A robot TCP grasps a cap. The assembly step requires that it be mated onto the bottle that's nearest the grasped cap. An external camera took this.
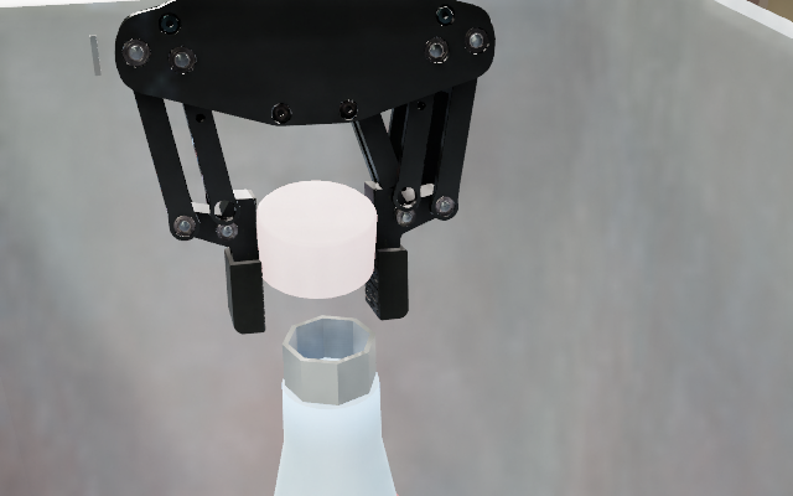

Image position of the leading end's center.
(315, 262)

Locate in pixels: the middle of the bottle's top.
(329, 338)

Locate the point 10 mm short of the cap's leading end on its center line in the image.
(316, 230)

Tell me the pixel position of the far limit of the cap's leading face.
(315, 229)

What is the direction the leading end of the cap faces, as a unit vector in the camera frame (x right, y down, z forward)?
[-0.06, 0.82, 0.58]

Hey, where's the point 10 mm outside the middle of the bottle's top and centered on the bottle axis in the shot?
(328, 305)

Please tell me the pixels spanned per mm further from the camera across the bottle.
2.0

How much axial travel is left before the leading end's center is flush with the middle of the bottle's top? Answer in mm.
20.8 mm

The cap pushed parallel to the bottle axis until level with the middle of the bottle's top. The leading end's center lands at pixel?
(318, 332)

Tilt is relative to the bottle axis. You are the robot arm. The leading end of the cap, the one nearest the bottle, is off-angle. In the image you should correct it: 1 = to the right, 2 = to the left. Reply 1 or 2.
1

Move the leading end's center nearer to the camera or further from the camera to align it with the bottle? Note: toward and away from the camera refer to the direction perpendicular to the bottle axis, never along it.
Nearer

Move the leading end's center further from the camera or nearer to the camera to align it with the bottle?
Nearer

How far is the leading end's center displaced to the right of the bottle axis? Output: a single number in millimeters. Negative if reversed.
-2.7

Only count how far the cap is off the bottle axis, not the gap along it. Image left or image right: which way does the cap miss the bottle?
Image left

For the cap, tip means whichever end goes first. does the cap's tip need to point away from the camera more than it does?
no

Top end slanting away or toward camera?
toward
